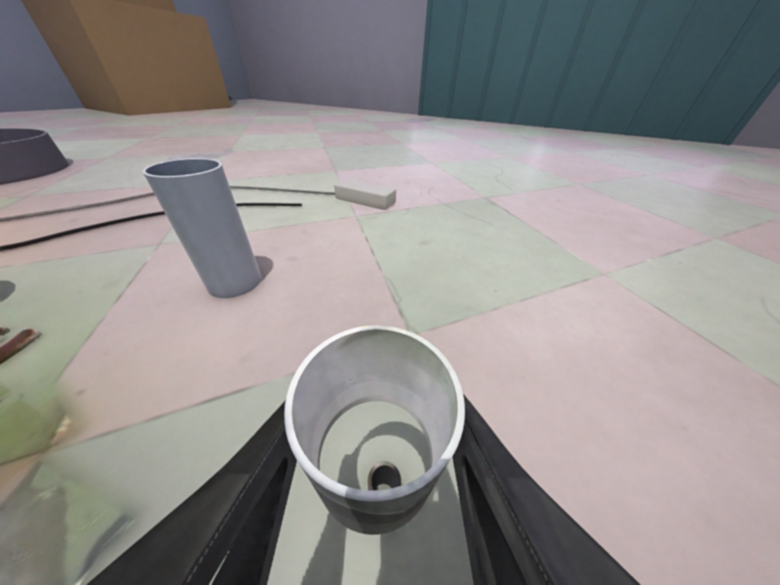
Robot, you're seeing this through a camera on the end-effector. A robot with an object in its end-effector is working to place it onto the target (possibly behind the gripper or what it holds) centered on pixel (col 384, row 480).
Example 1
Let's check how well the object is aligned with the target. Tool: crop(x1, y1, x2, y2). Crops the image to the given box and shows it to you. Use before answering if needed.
crop(280, 360, 470, 550)
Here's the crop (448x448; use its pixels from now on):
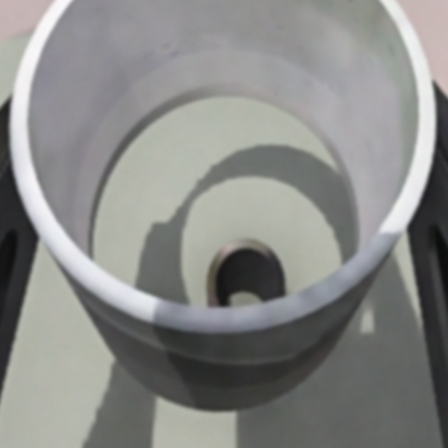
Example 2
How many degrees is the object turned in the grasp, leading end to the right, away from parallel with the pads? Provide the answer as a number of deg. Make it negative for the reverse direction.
0
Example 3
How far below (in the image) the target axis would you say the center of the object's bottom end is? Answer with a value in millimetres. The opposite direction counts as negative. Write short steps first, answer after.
Leading end at (225, 222), target at (245, 282)
Gap along the axis ≈ 32.5 mm
Pushed straight on, it lands at (225, 275)
Its miss has a component of 7.3 px toward the top of the picture
Scale that way ≈ 5.26 px/mm
Offset = 7.3 / 5.26 = 1.4 mm
Answer: -1.4
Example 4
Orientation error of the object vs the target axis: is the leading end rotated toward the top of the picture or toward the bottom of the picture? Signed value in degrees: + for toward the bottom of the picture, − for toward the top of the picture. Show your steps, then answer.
Leading end at (225, 222)
50 mm back along its center line: (226, 101)
If it were straight, that would be at (224, 92)
The difference has a component of 8.6 px toward the bottom of the picture
At about 6.86 px/mm, that's 8.6 / 6.86 = 1.3 mm
Its top leans asin(1.3 / 50) = 1° that way, so its leading end points toward the top of the picture
Answer: -1
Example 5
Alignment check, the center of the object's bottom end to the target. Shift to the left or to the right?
right
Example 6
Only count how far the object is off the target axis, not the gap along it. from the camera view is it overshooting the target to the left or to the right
to the left
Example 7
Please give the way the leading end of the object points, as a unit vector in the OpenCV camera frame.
[-0.04, 0.75, 0.66]
